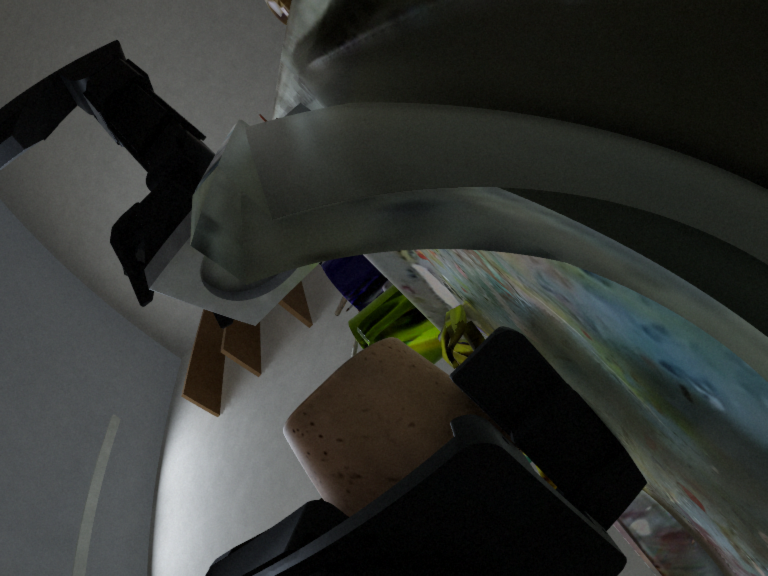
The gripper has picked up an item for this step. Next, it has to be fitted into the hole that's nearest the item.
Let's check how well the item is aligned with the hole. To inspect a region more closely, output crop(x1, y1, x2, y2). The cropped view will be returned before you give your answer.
crop(100, 40, 560, 500)
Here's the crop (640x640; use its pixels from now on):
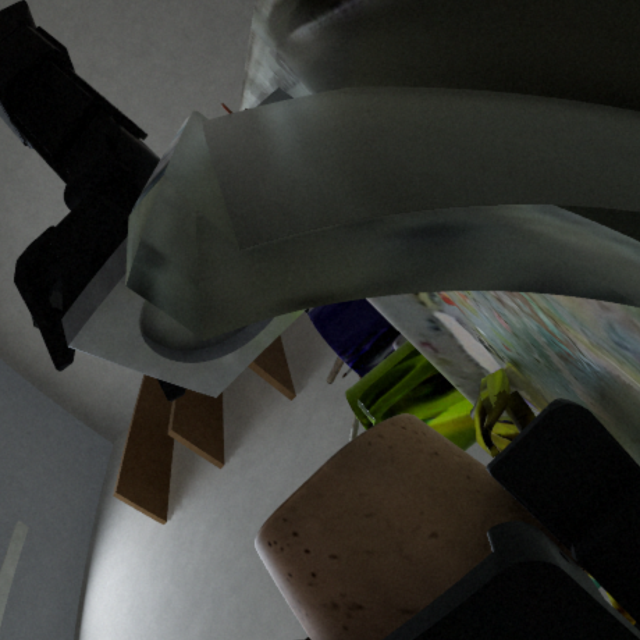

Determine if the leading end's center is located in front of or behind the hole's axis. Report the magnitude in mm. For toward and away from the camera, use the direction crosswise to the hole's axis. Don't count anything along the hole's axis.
in front, 18.0 mm

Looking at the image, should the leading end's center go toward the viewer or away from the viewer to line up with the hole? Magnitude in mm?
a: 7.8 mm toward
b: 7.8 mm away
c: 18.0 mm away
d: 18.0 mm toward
c

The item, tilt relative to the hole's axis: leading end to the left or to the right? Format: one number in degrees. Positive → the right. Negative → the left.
-6

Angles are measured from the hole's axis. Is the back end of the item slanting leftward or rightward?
It slants rightward.

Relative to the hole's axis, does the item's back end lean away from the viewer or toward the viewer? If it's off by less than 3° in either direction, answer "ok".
away

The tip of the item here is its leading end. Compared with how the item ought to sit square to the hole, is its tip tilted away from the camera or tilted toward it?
Toward it

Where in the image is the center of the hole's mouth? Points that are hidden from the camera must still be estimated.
[218, 304]

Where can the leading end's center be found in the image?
[336, 480]

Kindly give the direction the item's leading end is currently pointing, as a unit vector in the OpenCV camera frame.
[-0.68, -0.67, 0.31]

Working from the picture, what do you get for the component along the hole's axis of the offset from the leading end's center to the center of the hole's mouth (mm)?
118.5 mm

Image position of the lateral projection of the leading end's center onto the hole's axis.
[341, 492]

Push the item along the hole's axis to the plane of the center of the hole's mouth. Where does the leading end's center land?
[207, 283]

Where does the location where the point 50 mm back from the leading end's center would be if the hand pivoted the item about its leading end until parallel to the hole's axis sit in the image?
[418, 589]
